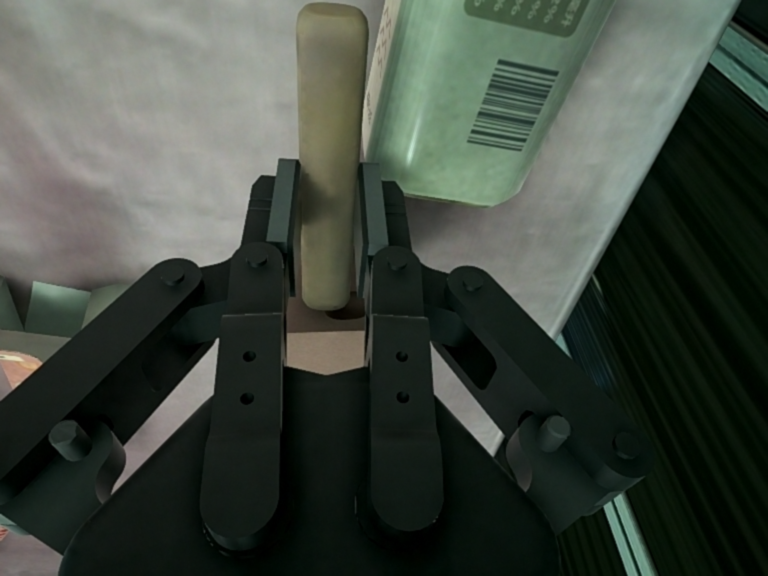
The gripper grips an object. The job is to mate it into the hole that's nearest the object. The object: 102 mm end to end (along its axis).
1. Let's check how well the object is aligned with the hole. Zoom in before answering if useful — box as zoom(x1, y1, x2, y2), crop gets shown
zoom(220, 140, 450, 370)
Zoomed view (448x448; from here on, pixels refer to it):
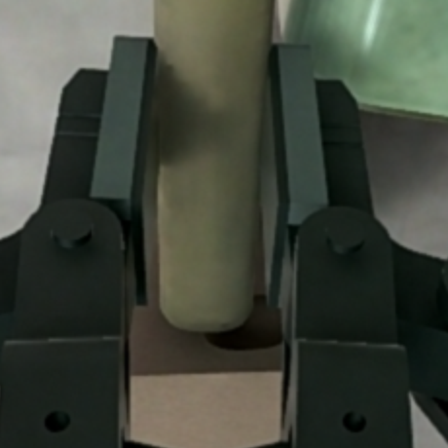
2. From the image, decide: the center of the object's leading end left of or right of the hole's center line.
left
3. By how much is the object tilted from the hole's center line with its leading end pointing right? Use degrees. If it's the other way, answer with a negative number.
-7
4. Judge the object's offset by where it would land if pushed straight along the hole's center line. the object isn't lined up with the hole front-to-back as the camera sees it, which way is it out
back, away from the camera
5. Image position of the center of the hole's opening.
[250, 321]
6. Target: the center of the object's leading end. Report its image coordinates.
[206, 308]
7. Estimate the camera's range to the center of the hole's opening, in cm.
19.4 cm
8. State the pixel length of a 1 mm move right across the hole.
5.1
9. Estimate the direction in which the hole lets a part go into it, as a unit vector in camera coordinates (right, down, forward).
[0.02, 0.68, 0.73]
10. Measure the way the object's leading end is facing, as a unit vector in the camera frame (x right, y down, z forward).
[-0.10, 0.69, 0.72]
